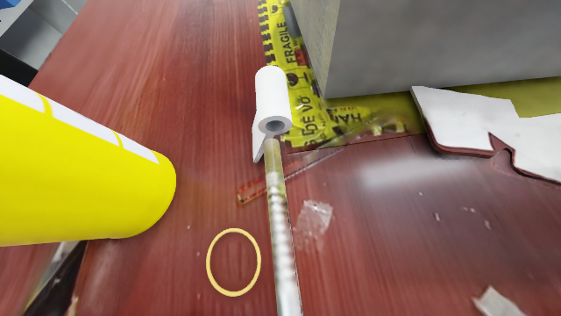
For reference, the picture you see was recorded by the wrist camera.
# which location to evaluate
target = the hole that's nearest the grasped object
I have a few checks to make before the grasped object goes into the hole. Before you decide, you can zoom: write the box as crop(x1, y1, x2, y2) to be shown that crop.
crop(230, 110, 330, 210)
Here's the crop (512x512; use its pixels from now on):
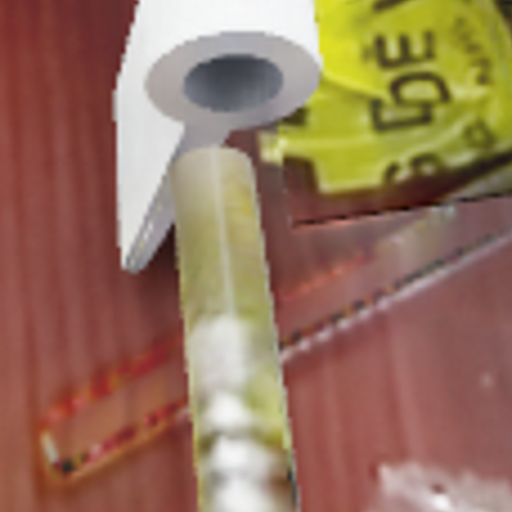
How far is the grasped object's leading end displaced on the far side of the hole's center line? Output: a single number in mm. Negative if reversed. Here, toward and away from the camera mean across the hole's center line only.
0
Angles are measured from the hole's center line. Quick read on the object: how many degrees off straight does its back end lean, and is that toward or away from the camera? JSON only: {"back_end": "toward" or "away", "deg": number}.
{"back_end": "toward", "deg": 6.3}
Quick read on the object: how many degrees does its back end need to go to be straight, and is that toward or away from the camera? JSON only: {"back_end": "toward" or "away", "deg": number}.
{"back_end": "away", "deg": 6.3}
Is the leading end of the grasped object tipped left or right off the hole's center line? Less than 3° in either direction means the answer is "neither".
neither
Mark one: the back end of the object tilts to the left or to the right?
right
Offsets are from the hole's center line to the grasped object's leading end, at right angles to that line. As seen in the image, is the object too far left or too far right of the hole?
Too far left
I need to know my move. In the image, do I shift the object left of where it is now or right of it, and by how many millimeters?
Right of it, 3 mm
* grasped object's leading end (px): (211, 170)
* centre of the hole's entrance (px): (233, 84)
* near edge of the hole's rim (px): (231, 54)
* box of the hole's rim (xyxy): [182, 54, 284, 111]
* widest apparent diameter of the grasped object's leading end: 82 px
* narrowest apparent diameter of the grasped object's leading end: 46 px
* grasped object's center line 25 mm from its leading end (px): (244, 442)
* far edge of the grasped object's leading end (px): (214, 192)
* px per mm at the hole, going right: 10.5
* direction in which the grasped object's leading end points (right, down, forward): [-0.13, -0.87, 0.47]
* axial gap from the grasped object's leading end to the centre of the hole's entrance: 9 mm
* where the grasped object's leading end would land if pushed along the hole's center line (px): (204, 84)
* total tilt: 6.6°
